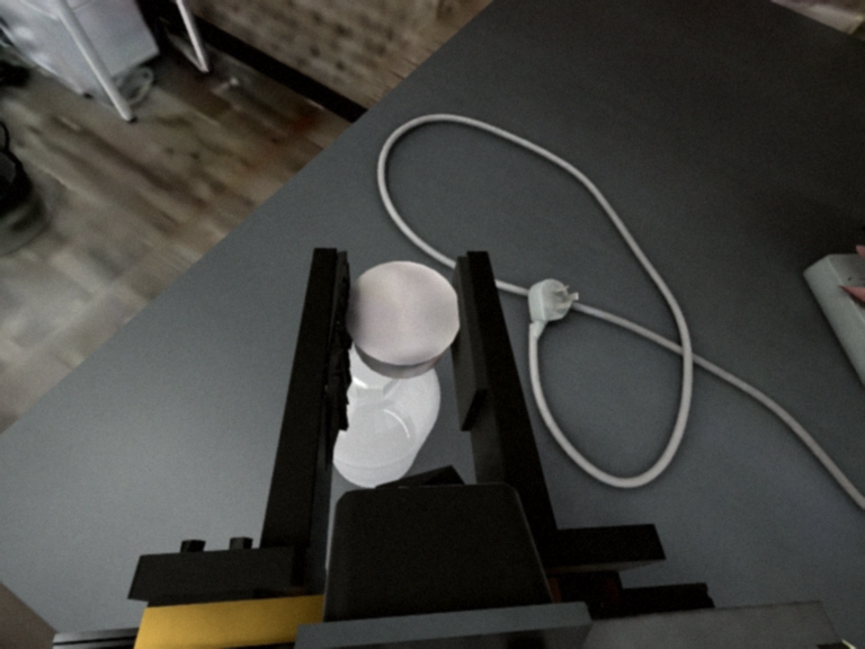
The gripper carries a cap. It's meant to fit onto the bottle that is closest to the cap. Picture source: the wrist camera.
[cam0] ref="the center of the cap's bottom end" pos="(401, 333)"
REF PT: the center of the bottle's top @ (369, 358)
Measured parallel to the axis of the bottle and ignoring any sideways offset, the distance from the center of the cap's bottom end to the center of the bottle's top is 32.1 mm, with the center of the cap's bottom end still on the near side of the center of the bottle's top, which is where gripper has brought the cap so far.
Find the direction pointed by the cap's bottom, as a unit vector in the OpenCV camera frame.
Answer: [-0.11, 0.44, 0.89]
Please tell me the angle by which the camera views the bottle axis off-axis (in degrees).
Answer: 21°
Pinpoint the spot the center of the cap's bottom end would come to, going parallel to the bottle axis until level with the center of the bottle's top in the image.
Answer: (397, 366)
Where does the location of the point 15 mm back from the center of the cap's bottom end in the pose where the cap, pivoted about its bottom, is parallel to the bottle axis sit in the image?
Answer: (403, 312)
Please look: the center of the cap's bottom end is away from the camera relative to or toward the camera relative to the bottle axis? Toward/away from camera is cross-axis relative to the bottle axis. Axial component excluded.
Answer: toward
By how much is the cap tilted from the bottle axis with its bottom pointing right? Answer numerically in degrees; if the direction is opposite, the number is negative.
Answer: 0
